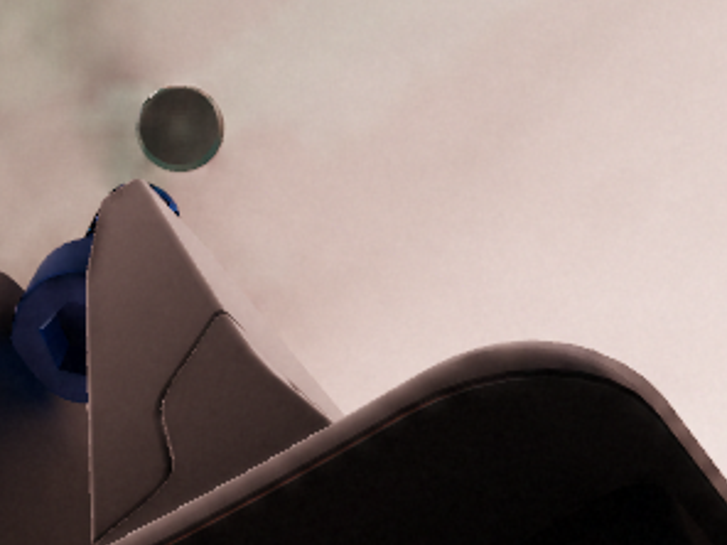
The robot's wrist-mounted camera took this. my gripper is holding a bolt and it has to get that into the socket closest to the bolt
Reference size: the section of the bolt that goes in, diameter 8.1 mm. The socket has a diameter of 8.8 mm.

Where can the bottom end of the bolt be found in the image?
[140, 217]
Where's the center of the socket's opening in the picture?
[180, 128]
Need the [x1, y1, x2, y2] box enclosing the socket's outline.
[137, 85, 223, 171]
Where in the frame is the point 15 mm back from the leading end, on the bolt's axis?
[113, 276]
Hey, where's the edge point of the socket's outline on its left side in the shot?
[136, 128]
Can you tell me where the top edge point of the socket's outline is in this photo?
[180, 85]
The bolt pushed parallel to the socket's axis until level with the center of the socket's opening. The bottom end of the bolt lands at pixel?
[140, 212]
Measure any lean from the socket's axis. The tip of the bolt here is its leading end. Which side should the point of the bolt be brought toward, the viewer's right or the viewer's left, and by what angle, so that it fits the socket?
The viewer's left, 8°
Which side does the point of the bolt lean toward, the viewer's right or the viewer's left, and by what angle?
The viewer's right, 8°
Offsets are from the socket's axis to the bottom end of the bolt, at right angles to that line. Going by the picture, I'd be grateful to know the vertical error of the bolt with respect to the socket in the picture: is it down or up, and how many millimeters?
Down, 8.9 mm
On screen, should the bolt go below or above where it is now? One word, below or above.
above
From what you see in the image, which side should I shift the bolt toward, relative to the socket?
The right
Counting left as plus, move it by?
-4.1 mm
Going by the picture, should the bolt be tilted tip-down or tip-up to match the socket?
tip-down
